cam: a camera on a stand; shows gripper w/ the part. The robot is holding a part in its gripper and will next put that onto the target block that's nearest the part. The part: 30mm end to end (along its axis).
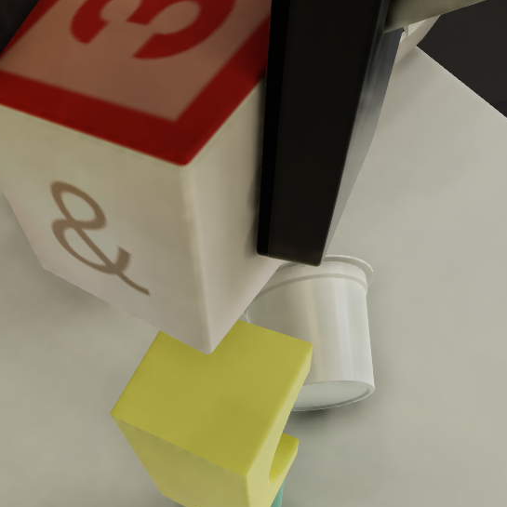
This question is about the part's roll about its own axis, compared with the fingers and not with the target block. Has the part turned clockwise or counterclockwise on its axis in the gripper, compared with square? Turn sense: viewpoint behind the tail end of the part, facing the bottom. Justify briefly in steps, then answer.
Across its bottom, its midline runs from [102, 200] to [276, 272]
Square in the fingers, that would run from [91, 215] to [288, 253]
So it's rolled about 13° clockwise
=> Clockwise
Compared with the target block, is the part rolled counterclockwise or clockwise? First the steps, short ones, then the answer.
Across its bottom, its midline runs from [102, 200] to [276, 272]
Matched to the target block, that would run from [95, 209] to [284, 260]
So it's rolled about 8° clockwise
=> Clockwise
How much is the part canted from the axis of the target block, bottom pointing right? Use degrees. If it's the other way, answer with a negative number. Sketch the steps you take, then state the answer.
Bottom at [181, 232]
30 mm back along its center line: [147, 12]
If it were straight, that would be at [138, 17]
The difference has a component of 10.3 px right
At about 11.06 px/mm, that's 10.3 / 11.06 = 0.9 mm
Its tail end leans asin(0.9 / 30) = 2° that way, so its bottom points left
=> -2
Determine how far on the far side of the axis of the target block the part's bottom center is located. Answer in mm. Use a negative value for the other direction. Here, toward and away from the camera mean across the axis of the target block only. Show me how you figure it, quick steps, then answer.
Bottom at [181, 232], target block at [207, 380]
Gap along the axis ≈ 33.0 mm
Pushed straight on, it lands at [204, 347]
Its miss has a component of 32.6 px away from the camera
Scale that way ≈ 4.51 px/mm
Offset = 32.6 / 4.51 = 7.2 mm
=> 7.2
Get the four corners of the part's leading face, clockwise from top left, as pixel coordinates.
[159, 135], [339, 192], [209, 358], [41, 269]
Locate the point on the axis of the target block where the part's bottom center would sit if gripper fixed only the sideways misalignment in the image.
[185, 273]
